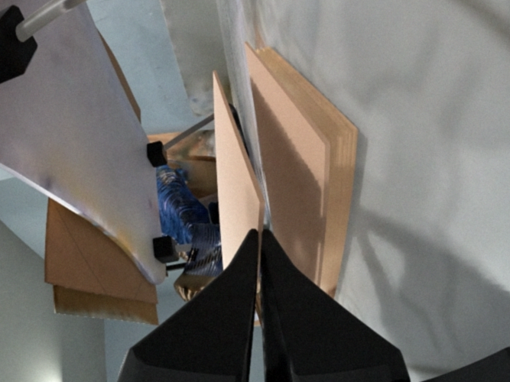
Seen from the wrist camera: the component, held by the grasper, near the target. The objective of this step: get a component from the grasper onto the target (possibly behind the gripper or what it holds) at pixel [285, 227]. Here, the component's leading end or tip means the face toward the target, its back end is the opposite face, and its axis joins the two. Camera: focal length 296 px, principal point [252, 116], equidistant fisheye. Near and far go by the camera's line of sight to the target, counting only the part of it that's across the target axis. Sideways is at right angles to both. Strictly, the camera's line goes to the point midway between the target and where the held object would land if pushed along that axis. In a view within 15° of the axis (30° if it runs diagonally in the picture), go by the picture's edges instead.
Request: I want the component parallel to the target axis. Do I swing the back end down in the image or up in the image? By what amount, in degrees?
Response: Down, 5 deg
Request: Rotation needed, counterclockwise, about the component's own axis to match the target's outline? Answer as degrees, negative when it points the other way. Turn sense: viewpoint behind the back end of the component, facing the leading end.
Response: -1
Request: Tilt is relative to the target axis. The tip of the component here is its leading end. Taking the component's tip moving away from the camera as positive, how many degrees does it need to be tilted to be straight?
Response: -9°
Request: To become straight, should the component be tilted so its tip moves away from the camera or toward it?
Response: It should be tilted so its tip moves toward the camera.
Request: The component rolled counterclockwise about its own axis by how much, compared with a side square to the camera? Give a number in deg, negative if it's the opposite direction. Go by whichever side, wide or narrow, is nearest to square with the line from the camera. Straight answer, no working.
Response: 33
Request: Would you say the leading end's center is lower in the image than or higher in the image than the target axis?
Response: Lower
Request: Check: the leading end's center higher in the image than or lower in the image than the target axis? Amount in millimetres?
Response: Lower, 14 mm
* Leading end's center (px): [233, 259]
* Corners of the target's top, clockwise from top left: [242, 36], [322, 146], [310, 344], [276, 247]
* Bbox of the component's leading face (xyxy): [215, 66, 265, 372]
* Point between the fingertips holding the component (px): [259, 240]
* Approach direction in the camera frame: [0.97, -0.23, 0.12]
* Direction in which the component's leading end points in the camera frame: [0.97, -0.08, 0.21]
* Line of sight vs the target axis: 83 deg
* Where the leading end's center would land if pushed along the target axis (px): [289, 243]
